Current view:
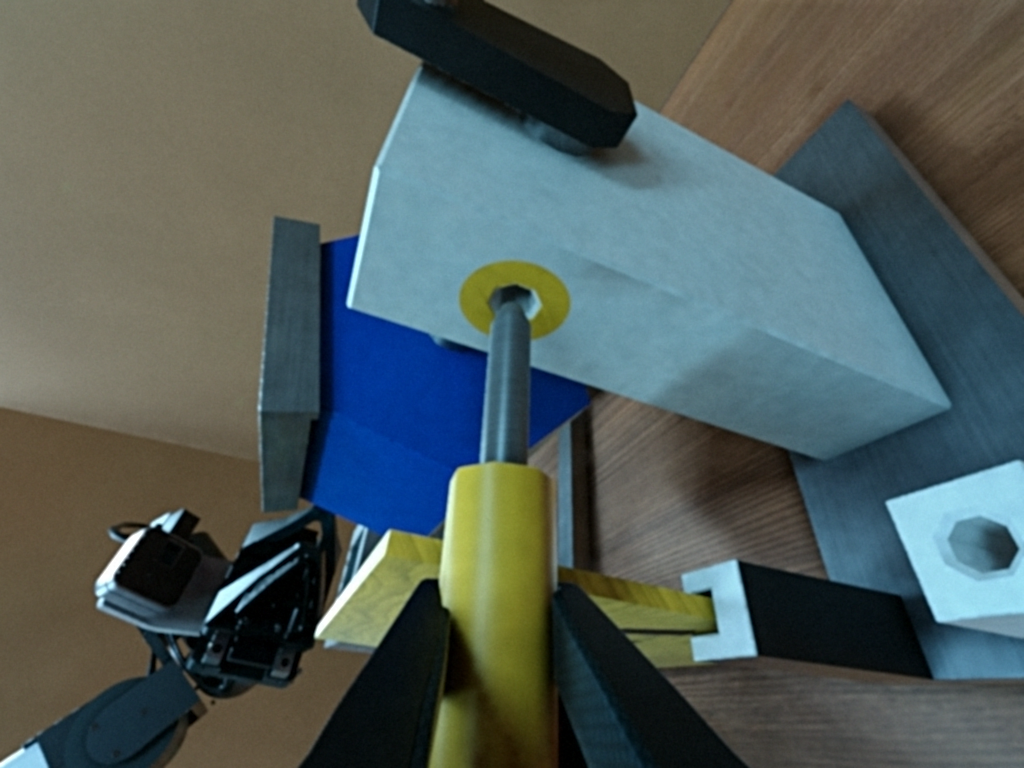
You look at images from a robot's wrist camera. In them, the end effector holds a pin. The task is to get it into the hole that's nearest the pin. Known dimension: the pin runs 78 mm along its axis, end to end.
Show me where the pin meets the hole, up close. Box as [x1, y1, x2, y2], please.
[370, 150, 680, 460]
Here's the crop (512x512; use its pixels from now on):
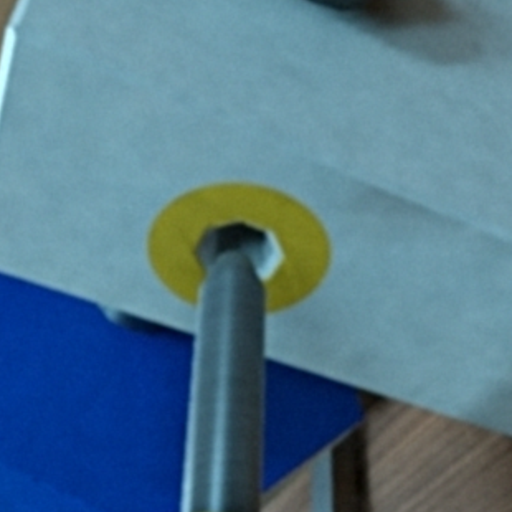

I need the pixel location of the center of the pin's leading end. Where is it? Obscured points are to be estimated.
(235, 260)

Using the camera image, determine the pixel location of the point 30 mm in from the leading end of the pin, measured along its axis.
(222, 486)

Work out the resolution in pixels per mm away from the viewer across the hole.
5.1

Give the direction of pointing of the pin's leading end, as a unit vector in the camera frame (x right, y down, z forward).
[0.04, -0.86, 0.51]

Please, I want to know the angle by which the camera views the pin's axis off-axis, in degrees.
50 degrees

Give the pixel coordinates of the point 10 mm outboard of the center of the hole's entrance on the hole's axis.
(234, 309)

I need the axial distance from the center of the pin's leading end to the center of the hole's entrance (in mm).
10.3 mm

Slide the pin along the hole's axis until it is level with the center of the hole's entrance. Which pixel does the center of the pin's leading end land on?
(239, 204)

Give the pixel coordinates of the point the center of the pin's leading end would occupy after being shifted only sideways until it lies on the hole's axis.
(234, 311)

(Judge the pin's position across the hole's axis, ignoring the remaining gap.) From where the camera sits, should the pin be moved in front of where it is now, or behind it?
behind

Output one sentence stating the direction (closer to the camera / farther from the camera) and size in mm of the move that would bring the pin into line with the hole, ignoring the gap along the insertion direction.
Move it 9.3 mm farther from the camera.

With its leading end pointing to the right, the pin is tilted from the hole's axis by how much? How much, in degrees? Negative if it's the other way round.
-1

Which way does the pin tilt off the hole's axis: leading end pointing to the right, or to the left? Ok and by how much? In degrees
Left, 1 degree

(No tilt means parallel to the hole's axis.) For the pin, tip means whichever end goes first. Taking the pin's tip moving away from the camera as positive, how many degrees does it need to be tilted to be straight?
5°

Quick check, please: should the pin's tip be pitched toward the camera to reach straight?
No
